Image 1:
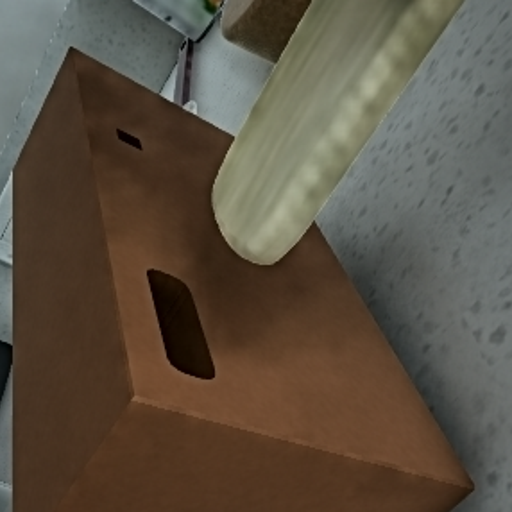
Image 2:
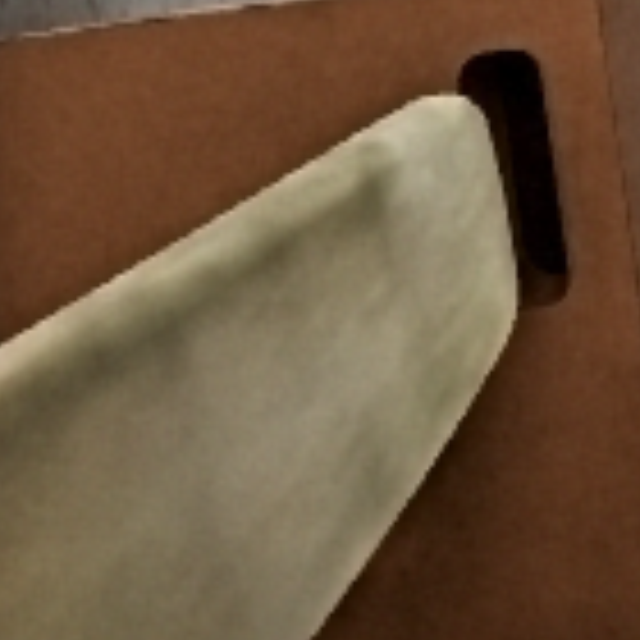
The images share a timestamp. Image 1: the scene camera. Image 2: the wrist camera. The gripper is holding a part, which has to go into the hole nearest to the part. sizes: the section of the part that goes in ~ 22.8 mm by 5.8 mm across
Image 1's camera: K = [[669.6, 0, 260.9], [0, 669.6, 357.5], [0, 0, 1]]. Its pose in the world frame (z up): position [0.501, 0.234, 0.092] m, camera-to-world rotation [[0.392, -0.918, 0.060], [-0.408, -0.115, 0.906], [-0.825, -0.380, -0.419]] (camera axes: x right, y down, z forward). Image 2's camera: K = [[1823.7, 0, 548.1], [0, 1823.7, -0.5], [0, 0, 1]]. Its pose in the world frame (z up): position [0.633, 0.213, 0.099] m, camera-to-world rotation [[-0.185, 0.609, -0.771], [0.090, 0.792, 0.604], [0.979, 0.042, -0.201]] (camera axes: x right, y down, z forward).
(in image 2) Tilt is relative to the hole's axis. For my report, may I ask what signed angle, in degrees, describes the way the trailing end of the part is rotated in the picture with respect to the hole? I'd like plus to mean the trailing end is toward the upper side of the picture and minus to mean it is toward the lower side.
-2.9°
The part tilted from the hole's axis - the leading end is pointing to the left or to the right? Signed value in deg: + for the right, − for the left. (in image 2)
-0.8
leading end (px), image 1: [232, 240]
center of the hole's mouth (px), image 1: [179, 320]
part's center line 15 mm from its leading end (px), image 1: [290, 149]
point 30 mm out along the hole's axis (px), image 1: [291, 159]
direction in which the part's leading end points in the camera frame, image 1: [-0.53, 0.73, 0.42]
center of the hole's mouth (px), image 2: [513, 180]
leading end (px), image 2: [479, 202]
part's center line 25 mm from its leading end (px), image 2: [404, 275]
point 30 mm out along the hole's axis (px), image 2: [431, 239]
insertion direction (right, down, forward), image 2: [0.20, -0.06, 0.98]
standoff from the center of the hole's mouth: 16.0 mm
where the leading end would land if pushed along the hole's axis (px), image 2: [519, 173]
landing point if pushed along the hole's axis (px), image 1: [176, 321]
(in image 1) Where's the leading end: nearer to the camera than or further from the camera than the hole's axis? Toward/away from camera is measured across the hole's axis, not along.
nearer
